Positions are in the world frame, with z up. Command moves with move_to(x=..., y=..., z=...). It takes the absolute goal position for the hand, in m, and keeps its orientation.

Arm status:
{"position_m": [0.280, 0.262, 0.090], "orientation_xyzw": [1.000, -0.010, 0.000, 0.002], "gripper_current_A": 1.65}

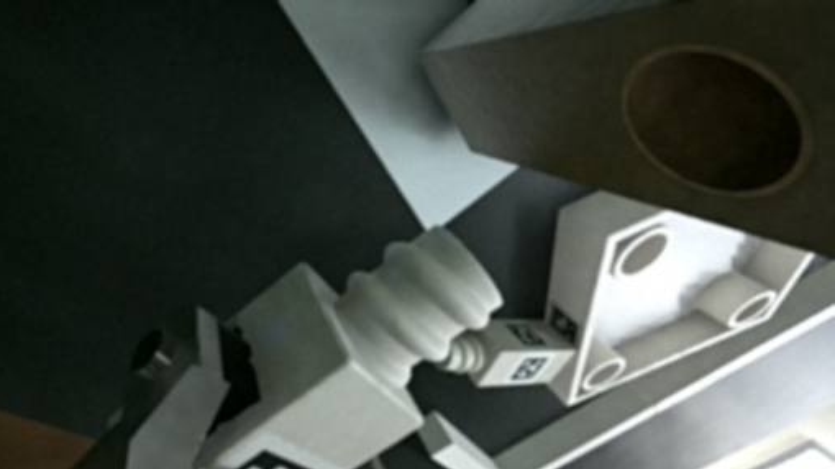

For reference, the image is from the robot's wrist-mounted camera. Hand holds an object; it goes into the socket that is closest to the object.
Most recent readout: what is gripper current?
1.65 A
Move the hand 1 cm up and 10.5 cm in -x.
move_to(x=0.175, y=0.262, z=0.100)
